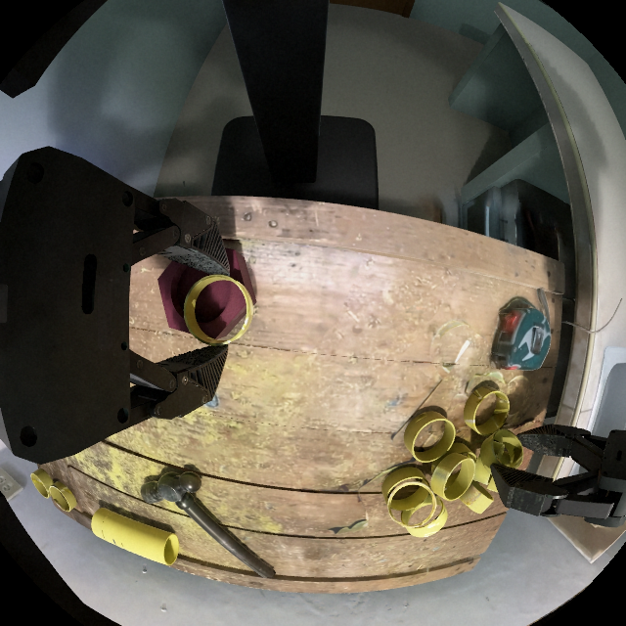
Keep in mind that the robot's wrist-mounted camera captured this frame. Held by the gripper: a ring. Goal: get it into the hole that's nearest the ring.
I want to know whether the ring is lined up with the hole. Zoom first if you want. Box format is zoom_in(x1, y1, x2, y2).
zoom_in(170, 200, 350, 380)
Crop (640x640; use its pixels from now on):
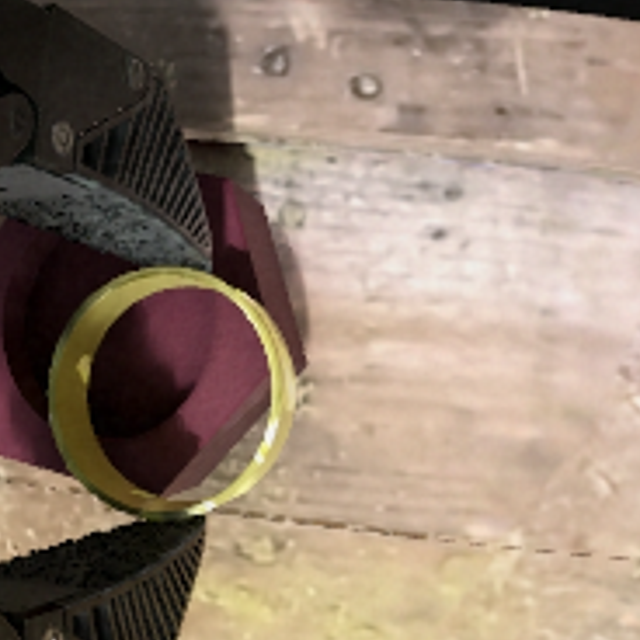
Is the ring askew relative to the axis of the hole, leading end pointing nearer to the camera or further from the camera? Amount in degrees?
Further, 3°
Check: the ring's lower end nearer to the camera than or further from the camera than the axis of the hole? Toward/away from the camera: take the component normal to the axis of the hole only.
Nearer
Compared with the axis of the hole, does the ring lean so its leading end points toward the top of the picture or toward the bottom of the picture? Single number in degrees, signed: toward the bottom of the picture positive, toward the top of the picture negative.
1
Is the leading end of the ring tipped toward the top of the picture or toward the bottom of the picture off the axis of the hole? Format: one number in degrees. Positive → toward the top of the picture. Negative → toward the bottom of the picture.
-1
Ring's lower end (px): (185, 393)
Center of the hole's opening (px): (104, 319)
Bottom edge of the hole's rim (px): (94, 441)
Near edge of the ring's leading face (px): (298, 404)
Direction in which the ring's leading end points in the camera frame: [-0.08, 0.00, 1.00]
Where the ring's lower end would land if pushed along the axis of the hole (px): (191, 393)
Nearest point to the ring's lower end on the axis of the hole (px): (96, 318)
